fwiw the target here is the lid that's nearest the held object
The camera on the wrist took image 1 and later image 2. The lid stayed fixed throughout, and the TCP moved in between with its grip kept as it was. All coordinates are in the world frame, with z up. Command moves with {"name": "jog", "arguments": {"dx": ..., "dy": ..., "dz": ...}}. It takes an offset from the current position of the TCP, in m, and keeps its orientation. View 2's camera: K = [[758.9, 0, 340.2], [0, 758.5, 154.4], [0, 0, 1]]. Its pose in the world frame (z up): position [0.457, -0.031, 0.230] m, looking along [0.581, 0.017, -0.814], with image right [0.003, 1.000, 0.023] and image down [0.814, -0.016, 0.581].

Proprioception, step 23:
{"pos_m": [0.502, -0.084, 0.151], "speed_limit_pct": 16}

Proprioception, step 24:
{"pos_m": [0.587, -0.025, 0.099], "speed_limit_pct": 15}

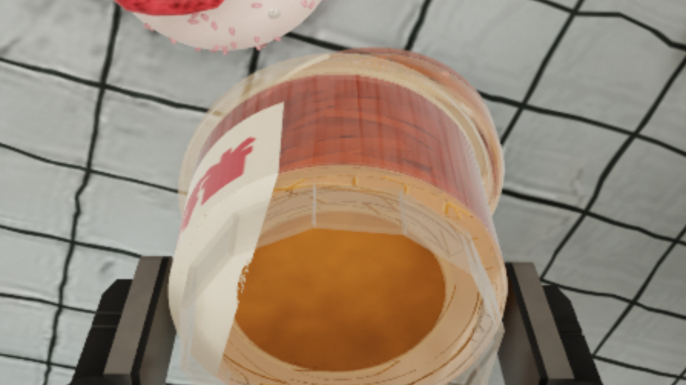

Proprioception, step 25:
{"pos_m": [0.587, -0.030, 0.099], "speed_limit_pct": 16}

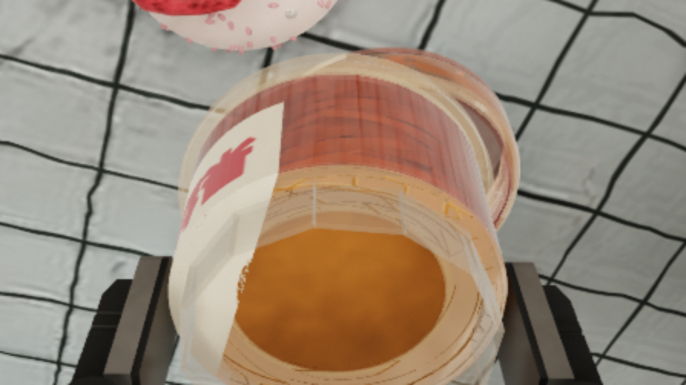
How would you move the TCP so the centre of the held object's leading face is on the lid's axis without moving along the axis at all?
{"name": "jog", "arguments": {"dx": 0.004, "dy": 0.015, "dz": 0.000}}

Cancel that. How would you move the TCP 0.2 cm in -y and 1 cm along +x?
{"name": "jog", "arguments": {"dx": 0.010, "dy": -0.002, "dz": 0.000}}
